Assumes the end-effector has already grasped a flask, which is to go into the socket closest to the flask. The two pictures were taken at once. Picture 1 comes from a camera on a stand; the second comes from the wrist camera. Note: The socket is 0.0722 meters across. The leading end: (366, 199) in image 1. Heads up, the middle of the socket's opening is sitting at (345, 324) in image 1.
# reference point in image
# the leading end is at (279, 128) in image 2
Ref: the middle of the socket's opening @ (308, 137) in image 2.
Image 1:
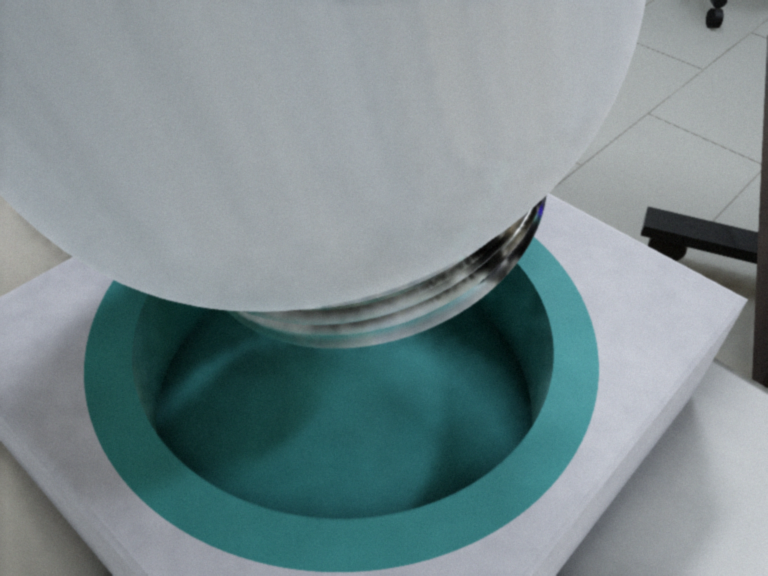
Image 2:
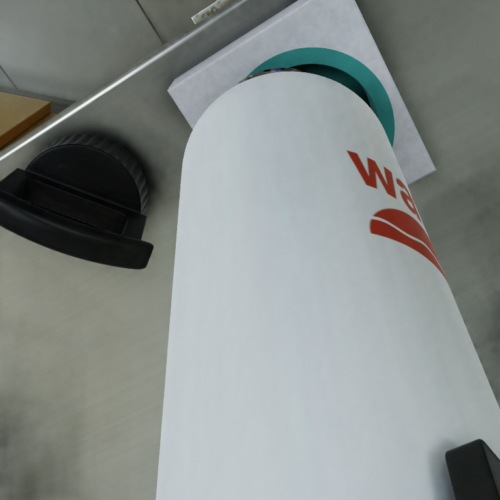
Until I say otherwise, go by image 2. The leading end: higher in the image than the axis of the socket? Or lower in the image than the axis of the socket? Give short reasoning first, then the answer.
Leading end at (279, 128), socket at (308, 137)
Gap along the axis ≈ 13.6 mm
Pushed straight in, it lands at (277, 121)
Its miss has a component of 15.5 px toward the top of the picture
Scale that way ≈ 1.94 px/mm
Offset = 15.5 / 1.94 = 8.0 mm
Answer: higher
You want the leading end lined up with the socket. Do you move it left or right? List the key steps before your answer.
Leading end at (279, 128), socket at (308, 137)
Gap along the axis ≈ 13.6 mm
Pushed straight in, it lands at (277, 121)
Its miss has a component of 31.4 px left
Scale that way ≈ 1.96 px/mm
Offset = 31.4 / 1.96 = 16.0 mm
Answer: right
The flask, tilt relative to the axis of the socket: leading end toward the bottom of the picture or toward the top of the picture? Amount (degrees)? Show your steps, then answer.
Leading end at (279, 128)
50 mm back along its center line: (288, 189)
If it were straight, that would be at (284, 159)
The difference has a component of 32.2 px toward the bottom of the picture
At about 2.31 px/mm, that's 32.2 / 2.31 = 13.9 mm
Its tail end leans asin(13.9 / 50) = 16° that way, so its leading end points toward the top of the picture
Answer: 16 degrees up
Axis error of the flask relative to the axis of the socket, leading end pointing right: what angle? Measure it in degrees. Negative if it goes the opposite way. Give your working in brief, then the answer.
Leading end at (279, 128)
50 mm back along its center line: (288, 189)
If it were straight, that would be at (284, 159)
The difference has a component of 5.4 px right
At about 2.41 px/mm, that's 5.4 / 2.41 = 2.2 mm
Its tail end leans asin(2.2 / 50) = 3° that way, so its leading end points left
Answer: -3
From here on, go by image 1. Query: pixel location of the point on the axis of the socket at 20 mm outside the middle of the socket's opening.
(345, 239)
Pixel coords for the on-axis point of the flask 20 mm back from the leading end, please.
(335, 113)
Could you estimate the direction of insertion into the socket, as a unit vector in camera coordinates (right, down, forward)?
[-0.03, 0.69, 0.72]
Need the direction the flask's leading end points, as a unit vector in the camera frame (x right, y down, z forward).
[0.22, 0.58, 0.78]
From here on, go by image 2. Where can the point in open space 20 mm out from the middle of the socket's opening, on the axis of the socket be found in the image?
(312, 148)
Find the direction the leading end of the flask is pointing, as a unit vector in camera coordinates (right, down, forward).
[-0.04, -0.67, 0.74]
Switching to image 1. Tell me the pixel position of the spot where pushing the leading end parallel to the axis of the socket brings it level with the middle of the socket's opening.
(365, 254)
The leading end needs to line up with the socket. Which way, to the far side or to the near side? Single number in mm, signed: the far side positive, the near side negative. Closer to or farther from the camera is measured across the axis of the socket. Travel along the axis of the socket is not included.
-17.5
